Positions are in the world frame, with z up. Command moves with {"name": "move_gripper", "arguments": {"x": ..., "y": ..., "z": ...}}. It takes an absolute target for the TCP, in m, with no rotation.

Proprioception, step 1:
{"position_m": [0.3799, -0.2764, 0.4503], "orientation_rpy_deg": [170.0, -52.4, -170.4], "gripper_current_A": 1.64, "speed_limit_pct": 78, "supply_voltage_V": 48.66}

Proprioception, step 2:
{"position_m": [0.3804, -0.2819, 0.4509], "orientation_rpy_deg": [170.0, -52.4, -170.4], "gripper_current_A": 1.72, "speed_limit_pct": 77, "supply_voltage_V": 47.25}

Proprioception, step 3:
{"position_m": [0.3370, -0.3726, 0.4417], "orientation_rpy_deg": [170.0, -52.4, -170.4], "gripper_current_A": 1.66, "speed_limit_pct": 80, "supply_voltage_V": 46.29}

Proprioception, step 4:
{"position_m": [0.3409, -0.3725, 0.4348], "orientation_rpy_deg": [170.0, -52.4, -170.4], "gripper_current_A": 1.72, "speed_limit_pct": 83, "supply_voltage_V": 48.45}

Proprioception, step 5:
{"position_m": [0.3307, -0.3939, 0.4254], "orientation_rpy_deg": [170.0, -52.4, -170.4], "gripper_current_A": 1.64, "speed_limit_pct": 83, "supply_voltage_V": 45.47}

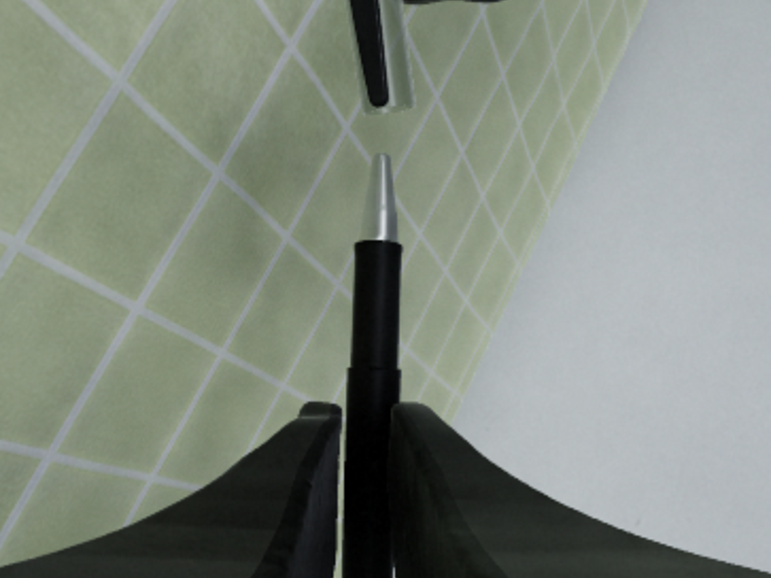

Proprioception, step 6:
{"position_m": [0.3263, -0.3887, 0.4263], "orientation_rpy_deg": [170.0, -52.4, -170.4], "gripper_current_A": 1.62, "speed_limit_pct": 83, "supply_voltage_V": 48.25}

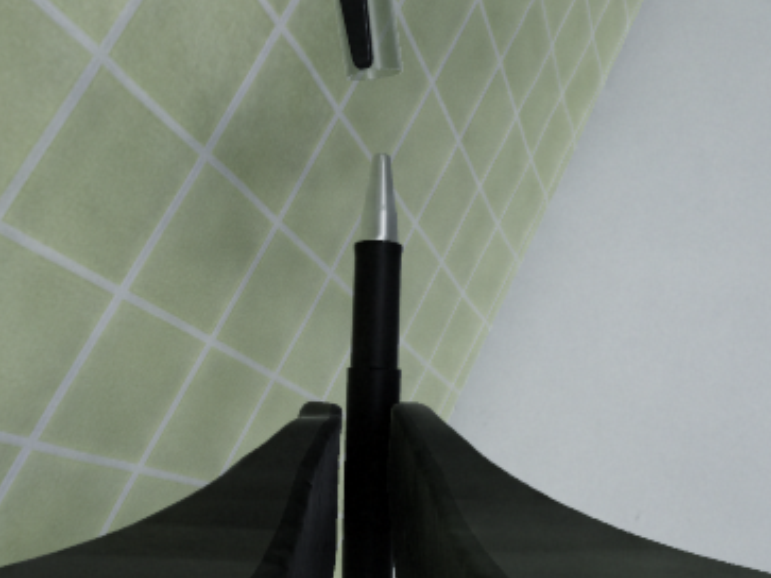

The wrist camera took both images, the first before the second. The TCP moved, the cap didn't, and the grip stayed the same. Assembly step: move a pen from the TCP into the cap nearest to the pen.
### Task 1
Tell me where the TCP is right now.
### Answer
[0.3263, -0.3887, 0.4263]
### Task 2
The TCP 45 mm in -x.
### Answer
{"name": "move_gripper", "arguments": {"x": 0.2813, "y": -0.3887, "z": 0.4263}}
